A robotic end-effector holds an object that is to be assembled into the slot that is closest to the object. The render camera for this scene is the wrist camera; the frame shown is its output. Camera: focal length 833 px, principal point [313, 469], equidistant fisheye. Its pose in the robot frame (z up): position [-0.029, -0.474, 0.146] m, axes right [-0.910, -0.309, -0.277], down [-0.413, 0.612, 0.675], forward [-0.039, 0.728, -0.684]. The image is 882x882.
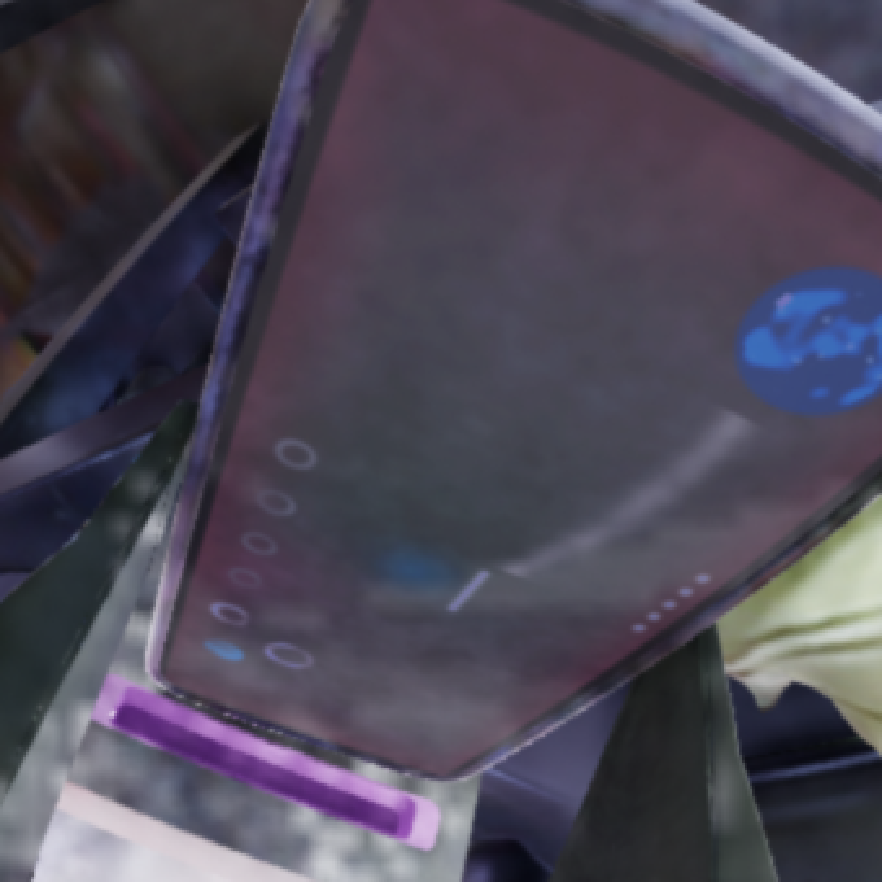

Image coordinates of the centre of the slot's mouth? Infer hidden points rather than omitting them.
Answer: [267, 766]
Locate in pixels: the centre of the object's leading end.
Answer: [304, 723]
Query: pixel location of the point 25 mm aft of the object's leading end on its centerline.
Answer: [333, 689]
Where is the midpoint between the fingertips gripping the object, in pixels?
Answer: [435, 552]
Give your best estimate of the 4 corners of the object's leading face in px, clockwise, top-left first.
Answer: [180, 657], [434, 746], [426, 783], [166, 694]
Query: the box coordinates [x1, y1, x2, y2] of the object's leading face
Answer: [166, 657, 434, 783]
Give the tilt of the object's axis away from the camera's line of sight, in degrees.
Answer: 22
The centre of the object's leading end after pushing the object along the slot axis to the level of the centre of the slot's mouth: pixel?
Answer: [288, 741]
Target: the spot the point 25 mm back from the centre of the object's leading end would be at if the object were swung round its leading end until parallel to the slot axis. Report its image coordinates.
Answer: [340, 680]
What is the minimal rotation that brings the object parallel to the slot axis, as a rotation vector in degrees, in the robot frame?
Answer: [6, 0, -2]
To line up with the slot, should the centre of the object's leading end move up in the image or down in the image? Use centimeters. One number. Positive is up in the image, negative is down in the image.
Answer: -0.72
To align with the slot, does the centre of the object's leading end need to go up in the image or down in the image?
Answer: Down
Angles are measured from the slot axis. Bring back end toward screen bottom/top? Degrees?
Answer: Toward screen top, 5°
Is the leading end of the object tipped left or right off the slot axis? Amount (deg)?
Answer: 3 deg right
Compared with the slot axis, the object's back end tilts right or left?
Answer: Left
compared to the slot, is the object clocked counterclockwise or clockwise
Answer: counterclockwise
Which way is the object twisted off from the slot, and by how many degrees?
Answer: Counterclockwise, 2°
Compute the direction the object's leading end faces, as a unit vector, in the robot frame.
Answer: [-0.03, 0.99, -0.10]
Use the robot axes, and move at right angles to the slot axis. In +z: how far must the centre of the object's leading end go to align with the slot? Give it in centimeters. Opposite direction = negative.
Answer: 0.84
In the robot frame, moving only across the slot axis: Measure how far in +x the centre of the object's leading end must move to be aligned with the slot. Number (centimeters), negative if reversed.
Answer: 0.29
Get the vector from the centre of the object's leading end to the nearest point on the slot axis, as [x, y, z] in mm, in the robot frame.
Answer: [2.9, 0.0, 8.4]
